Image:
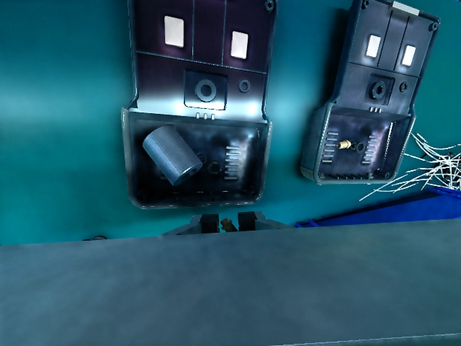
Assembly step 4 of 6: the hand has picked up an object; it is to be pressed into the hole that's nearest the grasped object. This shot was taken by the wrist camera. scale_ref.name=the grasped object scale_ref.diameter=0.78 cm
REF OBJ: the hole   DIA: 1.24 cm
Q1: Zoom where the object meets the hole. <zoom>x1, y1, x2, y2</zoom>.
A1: <zoom>150, 150, 250, 250</zoom>
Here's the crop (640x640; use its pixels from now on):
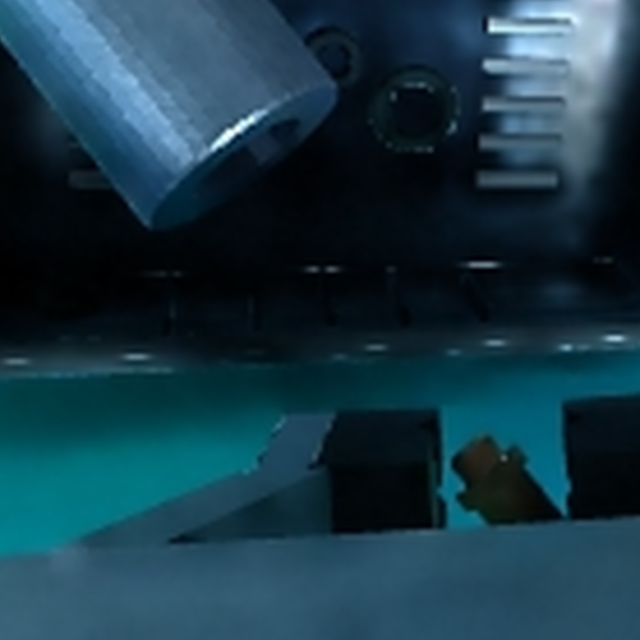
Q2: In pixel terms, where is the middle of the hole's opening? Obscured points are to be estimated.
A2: (247, 159)
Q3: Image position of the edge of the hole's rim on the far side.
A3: (255, 169)
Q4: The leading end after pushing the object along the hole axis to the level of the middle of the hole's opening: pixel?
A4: (248, 170)
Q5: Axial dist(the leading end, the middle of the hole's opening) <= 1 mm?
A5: No
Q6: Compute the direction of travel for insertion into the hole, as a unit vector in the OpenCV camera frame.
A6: [-0.63, -0.77, 0.07]
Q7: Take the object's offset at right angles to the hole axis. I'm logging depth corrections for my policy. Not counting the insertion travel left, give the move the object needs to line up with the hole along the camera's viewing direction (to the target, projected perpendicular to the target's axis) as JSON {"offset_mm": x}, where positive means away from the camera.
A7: {"offset_mm": -4.7}
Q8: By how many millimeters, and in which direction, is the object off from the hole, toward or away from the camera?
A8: 4.7 mm away from the camera
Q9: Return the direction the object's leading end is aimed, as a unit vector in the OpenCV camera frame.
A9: [-0.64, -0.76, 0.13]
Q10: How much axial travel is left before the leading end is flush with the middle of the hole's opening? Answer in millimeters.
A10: 34.2 mm
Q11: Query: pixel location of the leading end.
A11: (466, 445)
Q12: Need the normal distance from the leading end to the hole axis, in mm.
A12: 4.7 mm
